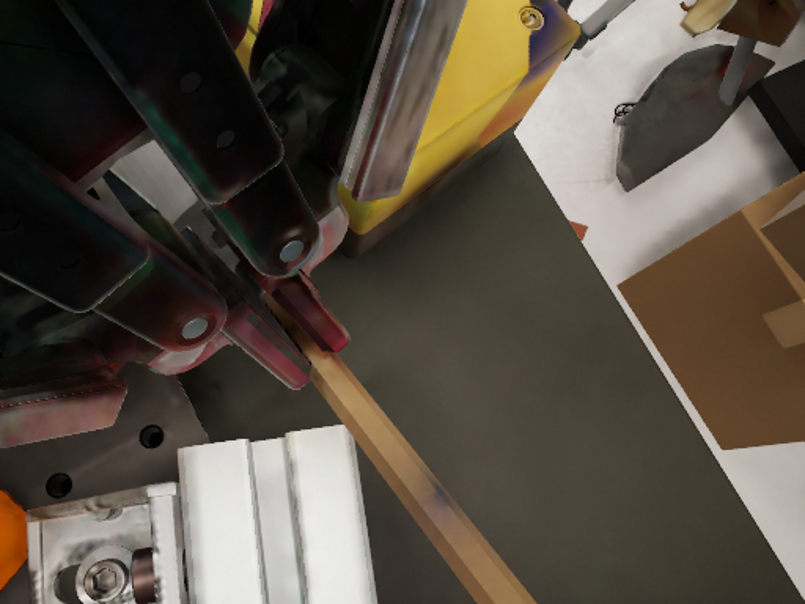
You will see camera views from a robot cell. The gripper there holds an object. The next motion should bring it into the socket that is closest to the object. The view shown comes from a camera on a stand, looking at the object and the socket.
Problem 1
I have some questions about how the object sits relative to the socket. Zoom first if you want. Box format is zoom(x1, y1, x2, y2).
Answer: zoom(150, 180, 330, 360)
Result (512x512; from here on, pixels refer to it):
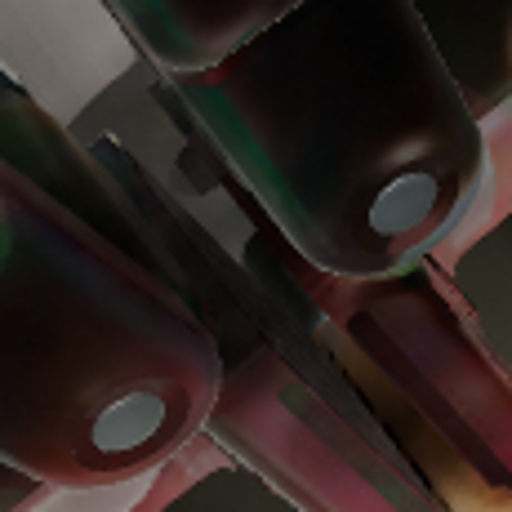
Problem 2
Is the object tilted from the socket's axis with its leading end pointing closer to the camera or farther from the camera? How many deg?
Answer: Farther, 16°
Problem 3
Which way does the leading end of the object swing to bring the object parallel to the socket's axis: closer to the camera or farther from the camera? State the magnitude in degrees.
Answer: Closer, 16°
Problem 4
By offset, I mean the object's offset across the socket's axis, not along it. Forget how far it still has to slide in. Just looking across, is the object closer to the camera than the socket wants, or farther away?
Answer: farther away
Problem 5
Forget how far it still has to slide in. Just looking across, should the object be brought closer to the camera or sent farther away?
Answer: closer
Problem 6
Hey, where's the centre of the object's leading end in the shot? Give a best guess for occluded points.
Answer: (275, 247)
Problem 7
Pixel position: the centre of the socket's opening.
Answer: (212, 160)
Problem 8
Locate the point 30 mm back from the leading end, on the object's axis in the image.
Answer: (452, 476)
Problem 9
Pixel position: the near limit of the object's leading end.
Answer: (256, 223)
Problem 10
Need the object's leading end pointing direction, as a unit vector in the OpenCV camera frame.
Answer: [-0.56, -0.59, 0.58]
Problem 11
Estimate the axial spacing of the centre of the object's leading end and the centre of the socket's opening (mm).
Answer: 4.7 mm
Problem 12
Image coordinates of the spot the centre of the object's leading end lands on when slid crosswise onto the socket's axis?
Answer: (244, 201)
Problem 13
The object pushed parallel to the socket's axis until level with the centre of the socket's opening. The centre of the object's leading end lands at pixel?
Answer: (245, 207)
